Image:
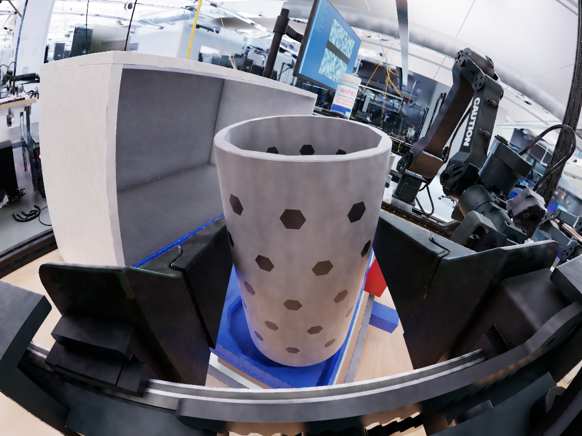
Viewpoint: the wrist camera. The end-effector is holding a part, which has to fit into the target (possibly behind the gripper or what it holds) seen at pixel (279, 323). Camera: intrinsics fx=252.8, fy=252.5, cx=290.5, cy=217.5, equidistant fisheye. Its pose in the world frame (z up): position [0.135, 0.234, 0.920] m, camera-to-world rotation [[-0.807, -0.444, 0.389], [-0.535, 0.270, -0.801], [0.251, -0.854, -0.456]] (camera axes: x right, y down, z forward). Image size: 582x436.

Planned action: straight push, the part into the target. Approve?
Not yet. Swing the part's top 12° to the right and 10° away from the viewer, pivoting on its bottom. Shift the part 1.06 cm to the left and 0.44 cm away from the viewer. Then push it straight in.
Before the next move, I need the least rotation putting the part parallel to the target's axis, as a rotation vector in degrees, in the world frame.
[13, -9, 0]
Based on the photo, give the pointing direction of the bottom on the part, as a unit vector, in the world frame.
[-0.16, -0.22, -0.96]
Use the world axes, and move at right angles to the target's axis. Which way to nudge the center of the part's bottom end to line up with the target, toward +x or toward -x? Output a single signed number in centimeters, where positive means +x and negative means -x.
1.14
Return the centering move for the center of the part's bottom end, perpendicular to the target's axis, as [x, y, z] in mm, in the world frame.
[11.4, -1.2, 0.0]
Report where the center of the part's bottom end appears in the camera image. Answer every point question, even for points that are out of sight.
x=298, y=322
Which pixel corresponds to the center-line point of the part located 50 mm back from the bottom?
x=300, y=261
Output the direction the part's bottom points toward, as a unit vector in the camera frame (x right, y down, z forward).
[0.00, 0.83, 0.55]
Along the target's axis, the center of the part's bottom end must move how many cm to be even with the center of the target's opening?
1.35 cm
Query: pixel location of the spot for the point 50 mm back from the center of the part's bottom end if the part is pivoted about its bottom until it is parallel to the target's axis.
x=327, y=257
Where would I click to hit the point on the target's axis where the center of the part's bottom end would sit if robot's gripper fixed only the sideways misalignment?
x=284, y=310
